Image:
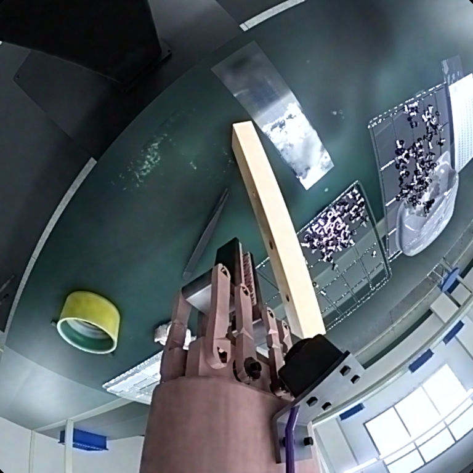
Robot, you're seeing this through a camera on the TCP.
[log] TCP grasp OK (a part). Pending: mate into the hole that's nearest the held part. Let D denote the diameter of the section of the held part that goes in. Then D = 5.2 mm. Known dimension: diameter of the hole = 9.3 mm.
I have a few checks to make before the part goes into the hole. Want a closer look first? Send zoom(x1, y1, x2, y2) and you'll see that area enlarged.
zoom(220, 190, 320, 290)
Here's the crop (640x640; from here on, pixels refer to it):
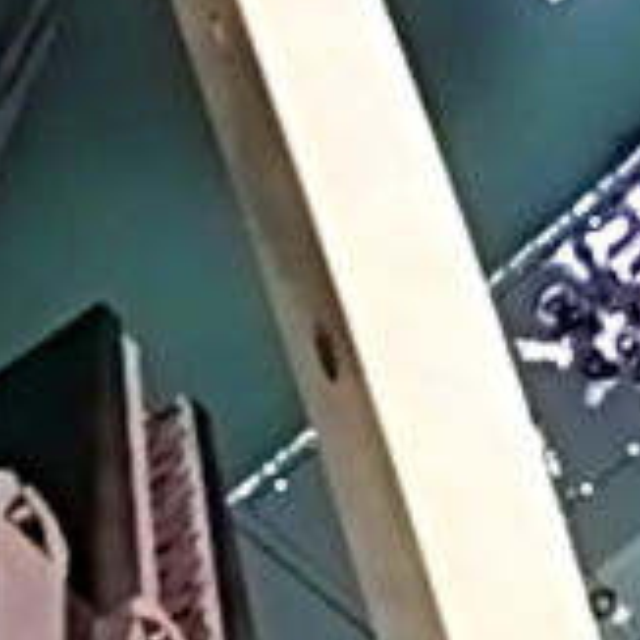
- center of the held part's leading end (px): [141, 405]
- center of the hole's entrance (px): [324, 349]
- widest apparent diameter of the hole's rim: 74 px
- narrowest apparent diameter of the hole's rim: 18 px
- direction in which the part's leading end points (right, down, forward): [0.94, -0.33, 0.03]
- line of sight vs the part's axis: 88 degrees
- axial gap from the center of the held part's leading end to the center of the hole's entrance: 23.7 mm
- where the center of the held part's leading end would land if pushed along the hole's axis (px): [313, 355]
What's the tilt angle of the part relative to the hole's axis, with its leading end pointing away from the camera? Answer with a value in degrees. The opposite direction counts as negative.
-5
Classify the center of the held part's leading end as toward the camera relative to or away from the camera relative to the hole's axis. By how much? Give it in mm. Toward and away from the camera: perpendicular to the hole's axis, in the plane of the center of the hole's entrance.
away, 6.8 mm
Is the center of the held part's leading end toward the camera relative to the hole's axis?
no
